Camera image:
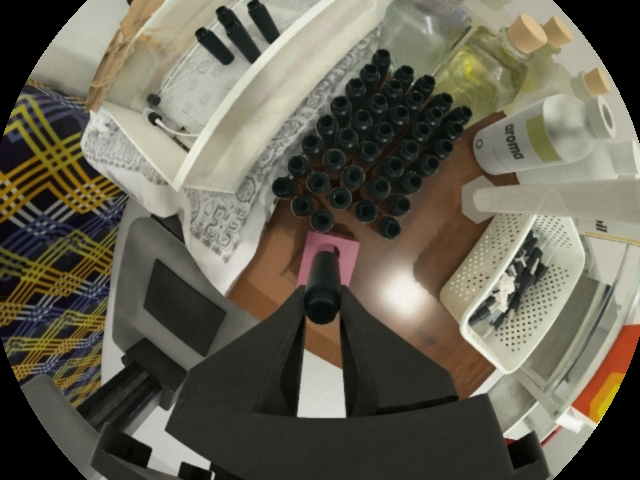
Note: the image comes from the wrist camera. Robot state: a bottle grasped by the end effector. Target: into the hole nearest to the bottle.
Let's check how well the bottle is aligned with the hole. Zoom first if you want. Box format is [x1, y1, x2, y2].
[250, 200, 370, 320]
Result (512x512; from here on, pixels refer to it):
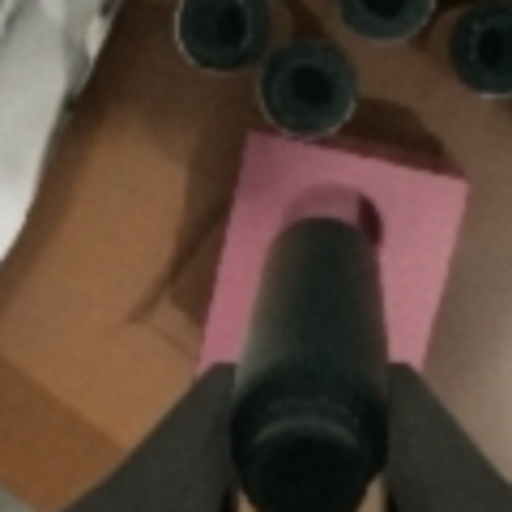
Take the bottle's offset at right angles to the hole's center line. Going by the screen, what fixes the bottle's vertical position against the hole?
Bring it lower
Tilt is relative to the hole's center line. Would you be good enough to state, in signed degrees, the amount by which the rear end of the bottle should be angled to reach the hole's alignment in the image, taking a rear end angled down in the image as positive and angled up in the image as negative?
-6°
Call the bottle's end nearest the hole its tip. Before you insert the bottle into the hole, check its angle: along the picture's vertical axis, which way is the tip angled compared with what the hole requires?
Up
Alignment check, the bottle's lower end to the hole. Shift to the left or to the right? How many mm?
0 mm
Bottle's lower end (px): [321, 271]
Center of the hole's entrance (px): [329, 235]
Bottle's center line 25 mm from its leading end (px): [316, 332]
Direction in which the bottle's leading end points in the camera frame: [0.05, -0.23, 0.97]
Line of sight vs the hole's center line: 12 deg
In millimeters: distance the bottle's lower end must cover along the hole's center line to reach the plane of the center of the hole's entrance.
Hard to tell from nearly end-on: about 49 to 71 mm. A side view would settle it.
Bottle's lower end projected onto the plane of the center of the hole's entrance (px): [331, 212]
